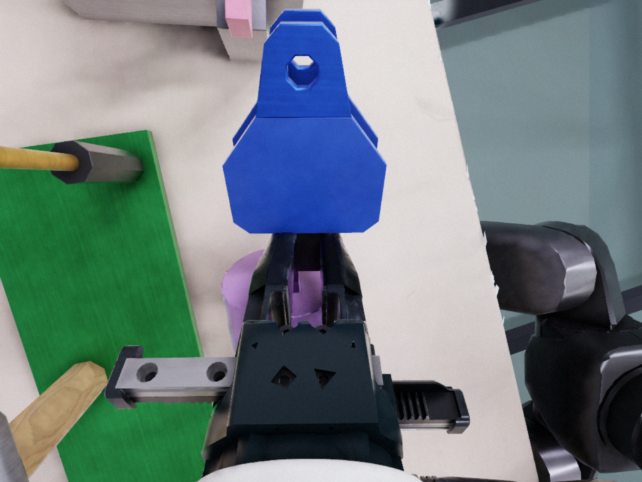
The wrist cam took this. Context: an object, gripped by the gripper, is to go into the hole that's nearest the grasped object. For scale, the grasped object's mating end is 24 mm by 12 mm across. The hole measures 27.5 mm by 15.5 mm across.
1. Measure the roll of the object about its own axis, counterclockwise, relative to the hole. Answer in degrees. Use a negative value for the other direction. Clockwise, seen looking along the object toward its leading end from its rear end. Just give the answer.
-5

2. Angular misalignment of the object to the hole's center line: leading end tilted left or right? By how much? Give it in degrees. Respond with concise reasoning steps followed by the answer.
Leading end at (307, 254)
50 mm back along its center line: (305, 163)
If it were straight, that would be at (305, 154)
The difference has a component of 1.2 px left
At about 2.42 px/mm, that's 1.2 / 2.42 = 0.5 mm
Its rear end leans asin(0.5 / 50) = 1° that way, so its leading end points right
Final answer: Right, 1 degree

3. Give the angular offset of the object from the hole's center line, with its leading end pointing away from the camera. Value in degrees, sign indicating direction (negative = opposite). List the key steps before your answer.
If it were straight, the object would be seen about 58° from end-on
It's seen about 47° from end-on
Its rear end leans 58 - 47 = 11° towards the camera, so its leading end points away from the camera
Final answer: 11

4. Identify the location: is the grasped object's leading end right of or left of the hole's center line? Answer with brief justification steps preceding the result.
Leading end at (307, 254), hole at (283, 276)
Gap along the axis ≈ 12.8 mm
Pushed straight in, it lands at (308, 275)
Its miss has a component of 24.6 px right
Scale that way ≈ 1.97 px/mm
Offset = 24.6 / 1.97 = 12.5 mm
Final answer: Right

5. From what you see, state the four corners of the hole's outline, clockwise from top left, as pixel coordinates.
(269, 262), (297, 261), (300, 292), (267, 294)

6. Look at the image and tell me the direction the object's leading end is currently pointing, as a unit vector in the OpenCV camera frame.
[-0.01, 0.75, 0.66]

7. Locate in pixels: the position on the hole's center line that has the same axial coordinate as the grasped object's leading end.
(282, 255)
